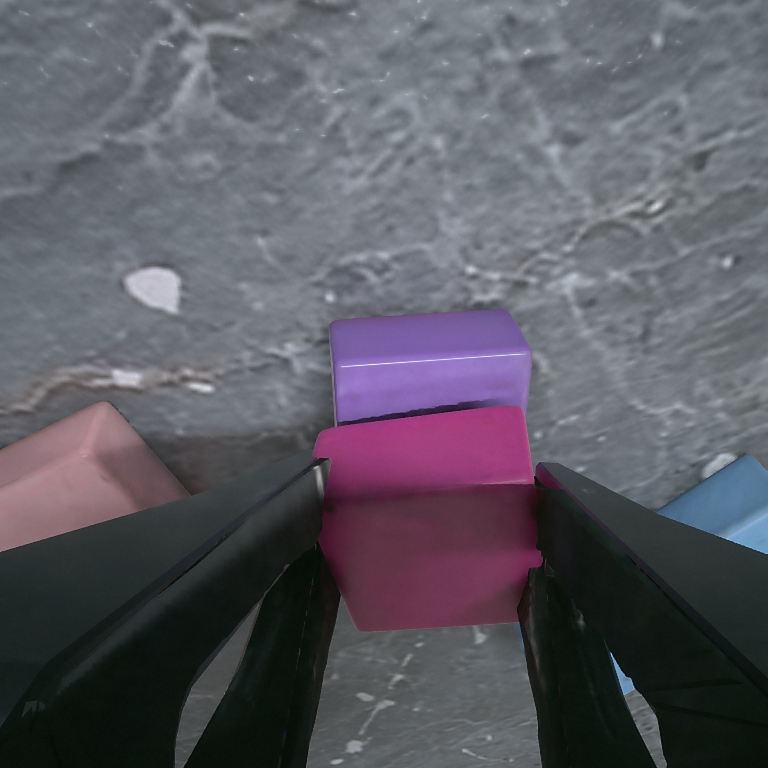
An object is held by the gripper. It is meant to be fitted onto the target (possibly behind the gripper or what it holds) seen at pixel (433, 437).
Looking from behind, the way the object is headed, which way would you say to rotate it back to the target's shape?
Clockwise.
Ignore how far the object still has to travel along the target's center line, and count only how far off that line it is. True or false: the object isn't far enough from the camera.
False
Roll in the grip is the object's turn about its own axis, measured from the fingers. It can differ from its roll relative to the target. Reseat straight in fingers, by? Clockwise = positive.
+10.7°
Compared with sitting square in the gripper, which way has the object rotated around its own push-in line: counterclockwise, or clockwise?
It has rotated counterclockwise, by 10.7 degrees.
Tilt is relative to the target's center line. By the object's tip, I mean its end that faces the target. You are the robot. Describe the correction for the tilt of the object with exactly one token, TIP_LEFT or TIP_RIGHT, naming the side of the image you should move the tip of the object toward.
TIP_LEFT
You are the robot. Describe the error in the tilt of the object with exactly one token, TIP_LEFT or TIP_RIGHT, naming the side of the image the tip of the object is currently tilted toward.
TIP_RIGHT
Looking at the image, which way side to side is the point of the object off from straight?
Right
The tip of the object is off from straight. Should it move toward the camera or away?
away
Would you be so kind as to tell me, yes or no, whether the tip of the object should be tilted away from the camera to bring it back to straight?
Yes
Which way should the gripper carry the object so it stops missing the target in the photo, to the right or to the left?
It should carry it to the right.
